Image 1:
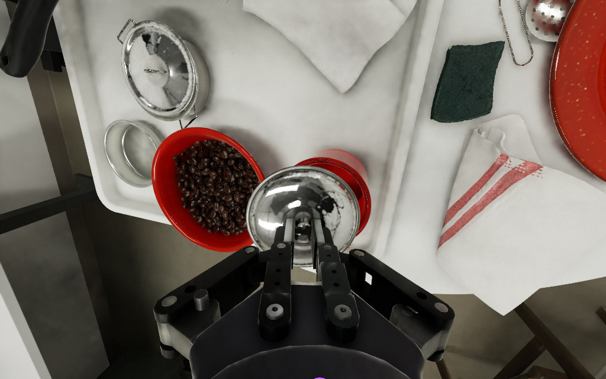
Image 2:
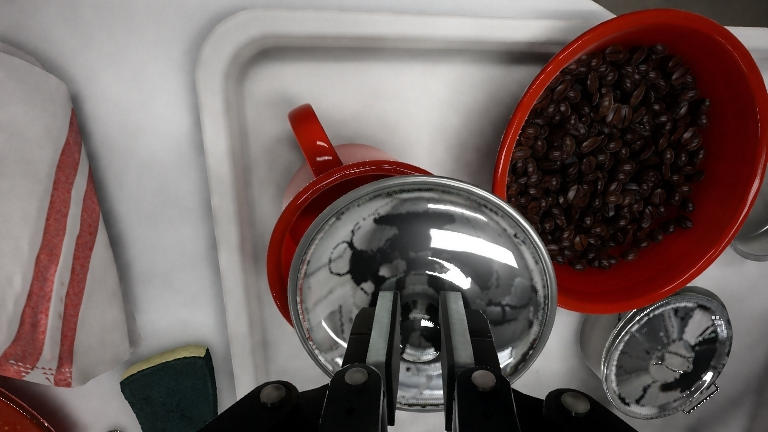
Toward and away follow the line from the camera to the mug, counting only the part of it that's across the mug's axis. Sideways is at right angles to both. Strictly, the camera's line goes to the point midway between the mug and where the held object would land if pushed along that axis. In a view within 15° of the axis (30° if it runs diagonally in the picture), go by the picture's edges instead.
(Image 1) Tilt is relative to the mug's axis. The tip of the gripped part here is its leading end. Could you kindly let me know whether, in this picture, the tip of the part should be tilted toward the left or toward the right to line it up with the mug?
The tip should be tilted toward the right.
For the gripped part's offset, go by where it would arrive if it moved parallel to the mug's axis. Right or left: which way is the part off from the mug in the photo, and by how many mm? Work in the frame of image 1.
Left, 8 mm
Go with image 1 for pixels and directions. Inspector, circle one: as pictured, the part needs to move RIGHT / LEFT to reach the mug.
Right
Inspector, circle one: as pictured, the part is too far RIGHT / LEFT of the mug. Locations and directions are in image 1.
Left
